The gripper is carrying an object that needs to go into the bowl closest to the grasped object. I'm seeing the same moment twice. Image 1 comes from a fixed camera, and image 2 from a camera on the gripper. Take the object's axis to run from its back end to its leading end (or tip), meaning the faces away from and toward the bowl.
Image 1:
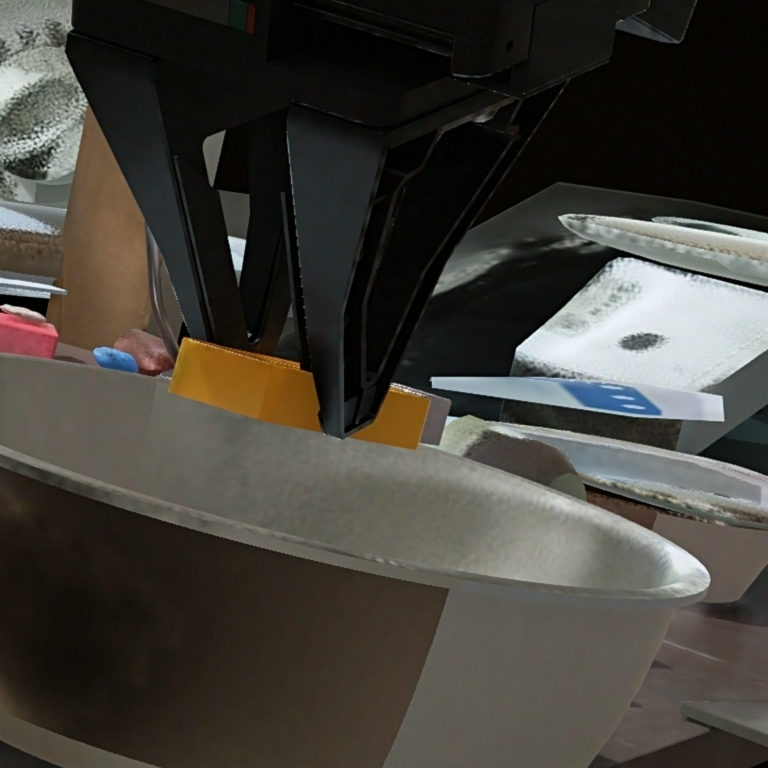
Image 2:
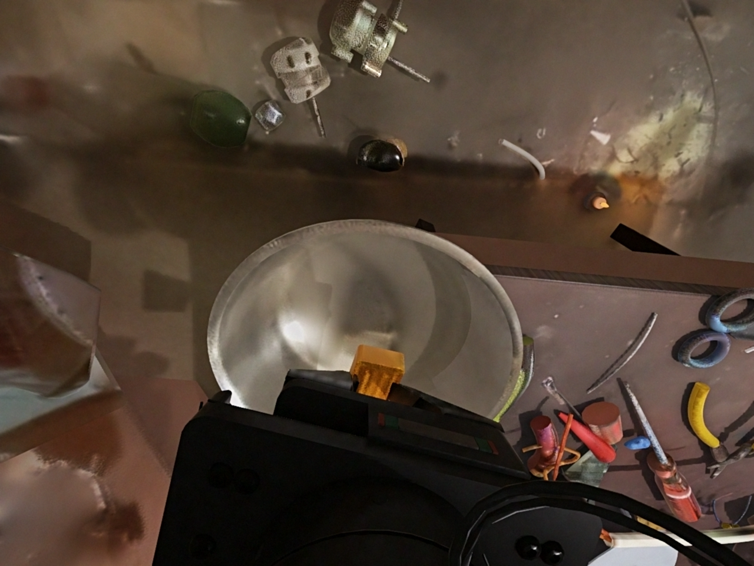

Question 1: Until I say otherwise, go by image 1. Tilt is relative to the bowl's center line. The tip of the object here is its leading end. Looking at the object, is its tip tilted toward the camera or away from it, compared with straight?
toward

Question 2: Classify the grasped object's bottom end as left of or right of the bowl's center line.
Right

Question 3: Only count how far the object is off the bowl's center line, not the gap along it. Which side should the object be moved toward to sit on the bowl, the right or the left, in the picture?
left

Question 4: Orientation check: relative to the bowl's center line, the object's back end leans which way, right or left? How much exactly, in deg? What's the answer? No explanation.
Right, 2°

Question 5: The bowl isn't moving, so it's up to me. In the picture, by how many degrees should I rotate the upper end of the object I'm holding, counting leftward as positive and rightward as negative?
2°

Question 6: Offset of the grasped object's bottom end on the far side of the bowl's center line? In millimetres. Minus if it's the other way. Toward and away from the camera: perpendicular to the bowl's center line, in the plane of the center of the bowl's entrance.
15.4

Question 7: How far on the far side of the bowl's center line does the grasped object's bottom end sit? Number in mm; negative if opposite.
15.4
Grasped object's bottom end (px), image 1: (321, 426)
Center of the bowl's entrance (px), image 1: (285, 467)
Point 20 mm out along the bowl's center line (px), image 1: (309, 368)
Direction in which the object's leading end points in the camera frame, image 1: [-0.27, 0.96, 0.03]
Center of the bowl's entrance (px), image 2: (363, 368)
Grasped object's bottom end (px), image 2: (361, 400)
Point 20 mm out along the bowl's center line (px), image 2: (361, 396)
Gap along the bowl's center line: 7.4 mm
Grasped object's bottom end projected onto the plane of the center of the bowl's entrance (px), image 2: (362, 390)
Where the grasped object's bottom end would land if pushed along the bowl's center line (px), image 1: (313, 462)
